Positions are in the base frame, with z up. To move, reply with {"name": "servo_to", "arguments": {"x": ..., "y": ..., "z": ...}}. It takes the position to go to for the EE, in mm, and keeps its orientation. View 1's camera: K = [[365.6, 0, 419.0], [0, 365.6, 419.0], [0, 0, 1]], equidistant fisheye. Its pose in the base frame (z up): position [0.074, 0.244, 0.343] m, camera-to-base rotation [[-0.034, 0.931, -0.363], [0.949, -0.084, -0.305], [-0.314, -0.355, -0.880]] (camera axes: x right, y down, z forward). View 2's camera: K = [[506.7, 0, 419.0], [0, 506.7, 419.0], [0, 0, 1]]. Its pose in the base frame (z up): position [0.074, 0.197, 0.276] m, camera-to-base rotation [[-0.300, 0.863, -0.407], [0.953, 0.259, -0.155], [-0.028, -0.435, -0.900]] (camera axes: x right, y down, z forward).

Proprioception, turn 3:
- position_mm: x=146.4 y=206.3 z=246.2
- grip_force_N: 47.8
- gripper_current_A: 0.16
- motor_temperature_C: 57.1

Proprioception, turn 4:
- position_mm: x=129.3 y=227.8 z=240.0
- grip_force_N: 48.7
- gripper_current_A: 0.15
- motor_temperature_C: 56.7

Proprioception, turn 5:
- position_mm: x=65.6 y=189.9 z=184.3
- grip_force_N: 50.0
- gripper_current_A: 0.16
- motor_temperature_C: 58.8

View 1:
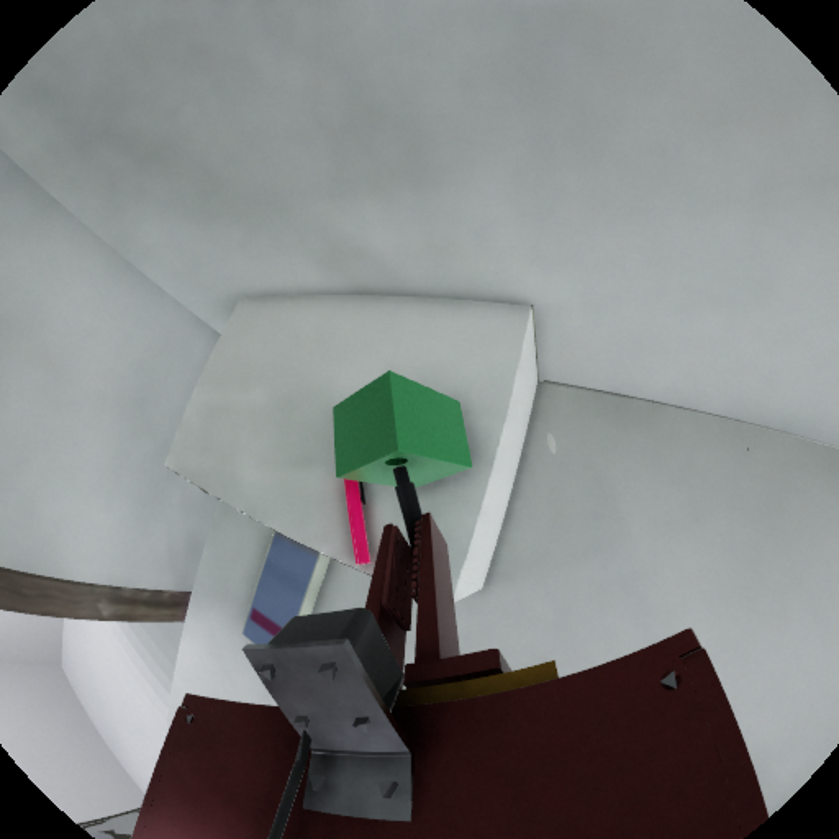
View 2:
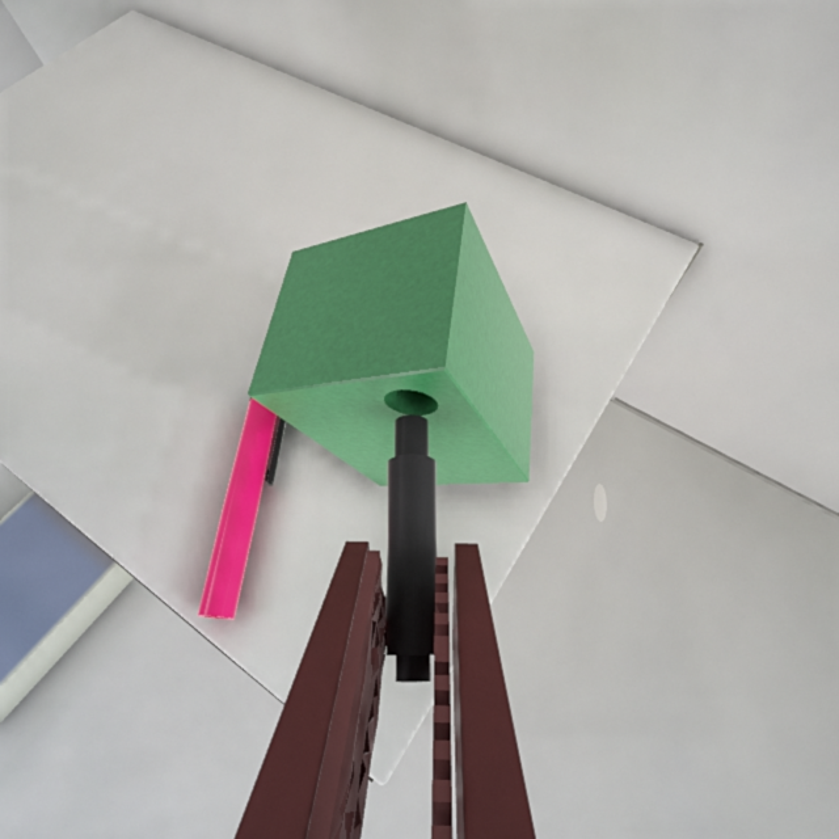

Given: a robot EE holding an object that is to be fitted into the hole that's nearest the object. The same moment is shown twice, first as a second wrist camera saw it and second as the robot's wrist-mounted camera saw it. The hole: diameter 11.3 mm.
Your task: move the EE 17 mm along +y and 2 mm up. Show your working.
Now at x=65.6 y=189.9 z=184.3
Move by x=0.0 y=17.0 z=2.0
x: 65.6 + 0.0 = 65.6
y: 189.9 + 17.0 = 206.9
z: 184.3 + 2.0 = 186.3
Answer: {"name": "servo_to", "arguments": {"x": 65.6, "y": 206.9, "z": 186.3}}
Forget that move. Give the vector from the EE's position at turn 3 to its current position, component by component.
x=-80.8 y=-16.4 z=-61.9
